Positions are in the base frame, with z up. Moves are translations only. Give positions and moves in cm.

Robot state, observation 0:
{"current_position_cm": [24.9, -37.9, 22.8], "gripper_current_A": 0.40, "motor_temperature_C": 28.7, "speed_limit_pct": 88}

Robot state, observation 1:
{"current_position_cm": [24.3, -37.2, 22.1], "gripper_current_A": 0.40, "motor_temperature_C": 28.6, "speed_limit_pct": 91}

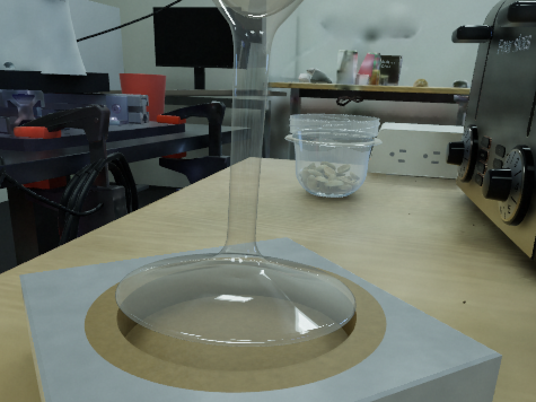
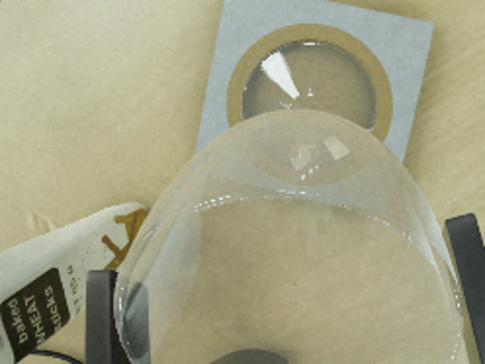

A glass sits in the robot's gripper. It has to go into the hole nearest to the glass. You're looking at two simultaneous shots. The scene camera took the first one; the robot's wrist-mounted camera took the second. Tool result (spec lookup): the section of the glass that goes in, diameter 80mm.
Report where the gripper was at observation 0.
[24.9, -37.9, 22.8]
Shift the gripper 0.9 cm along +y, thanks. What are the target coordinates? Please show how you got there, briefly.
Now at [24.3, -37.2, 22.1]
Move by [0.0, 0.9, 0.0]
x: 24.3 + 0.0 = 24.3
y: -37.2 + 0.9 = -36.3
z: 22.1 + 0.0 = 22.1
Answer: [24.3, -36.3, 22.1]
